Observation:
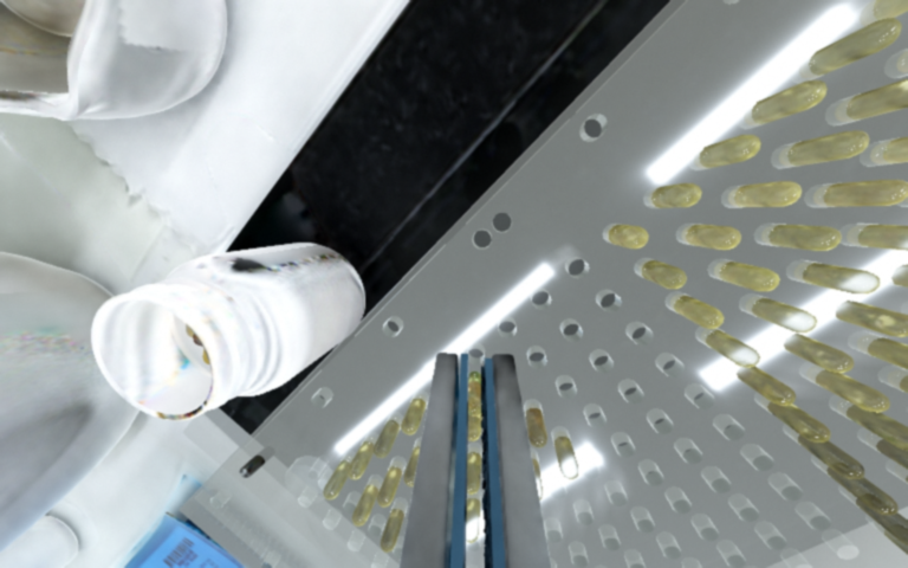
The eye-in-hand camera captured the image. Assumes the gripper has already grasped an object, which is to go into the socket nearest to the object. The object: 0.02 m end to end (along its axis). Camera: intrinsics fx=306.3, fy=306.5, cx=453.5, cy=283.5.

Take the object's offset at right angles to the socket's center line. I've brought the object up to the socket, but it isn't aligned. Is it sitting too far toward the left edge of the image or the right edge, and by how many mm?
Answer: The right edge, 0.8 mm

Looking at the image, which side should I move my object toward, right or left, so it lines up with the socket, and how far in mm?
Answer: Left, 0.8 mm

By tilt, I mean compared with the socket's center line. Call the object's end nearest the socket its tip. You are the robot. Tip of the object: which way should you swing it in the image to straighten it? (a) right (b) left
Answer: a

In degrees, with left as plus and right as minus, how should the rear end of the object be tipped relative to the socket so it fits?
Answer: +5°

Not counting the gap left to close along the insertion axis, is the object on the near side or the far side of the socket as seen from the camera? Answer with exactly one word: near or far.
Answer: far

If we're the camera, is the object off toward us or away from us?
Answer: away from us
